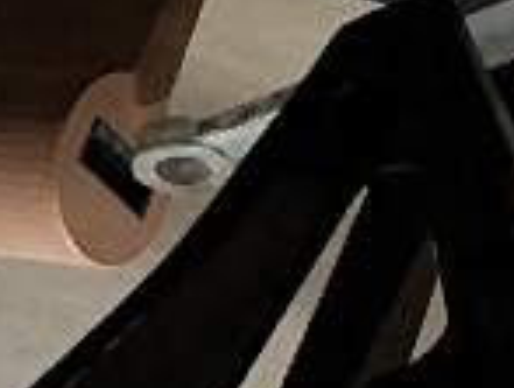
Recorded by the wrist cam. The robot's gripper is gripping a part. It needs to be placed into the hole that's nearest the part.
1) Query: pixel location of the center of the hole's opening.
(120, 169)

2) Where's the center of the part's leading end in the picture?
(146, 171)

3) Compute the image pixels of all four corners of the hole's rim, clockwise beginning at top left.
(100, 121), (154, 176), (139, 214), (83, 161)

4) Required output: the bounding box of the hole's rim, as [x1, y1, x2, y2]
[83, 121, 154, 214]

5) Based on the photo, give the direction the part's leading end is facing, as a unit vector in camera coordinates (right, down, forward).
[-0.83, 0.29, 0.48]

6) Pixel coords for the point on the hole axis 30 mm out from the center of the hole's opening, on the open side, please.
(331, 187)

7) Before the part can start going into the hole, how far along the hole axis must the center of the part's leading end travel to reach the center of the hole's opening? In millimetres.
4.0 mm

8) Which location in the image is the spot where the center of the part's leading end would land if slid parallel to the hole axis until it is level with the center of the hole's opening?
(120, 169)

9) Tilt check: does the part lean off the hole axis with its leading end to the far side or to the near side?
far side

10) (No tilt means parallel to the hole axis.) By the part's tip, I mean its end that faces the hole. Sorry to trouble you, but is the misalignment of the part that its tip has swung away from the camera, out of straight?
Yes

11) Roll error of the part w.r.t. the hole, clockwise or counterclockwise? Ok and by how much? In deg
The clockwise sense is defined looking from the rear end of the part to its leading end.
counterclockwise, 3.6°

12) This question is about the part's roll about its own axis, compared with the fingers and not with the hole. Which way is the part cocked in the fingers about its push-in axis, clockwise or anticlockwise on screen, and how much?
anticlockwise, 13.7°

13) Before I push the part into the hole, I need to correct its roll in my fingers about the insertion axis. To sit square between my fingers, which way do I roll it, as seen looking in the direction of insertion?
Clockwise
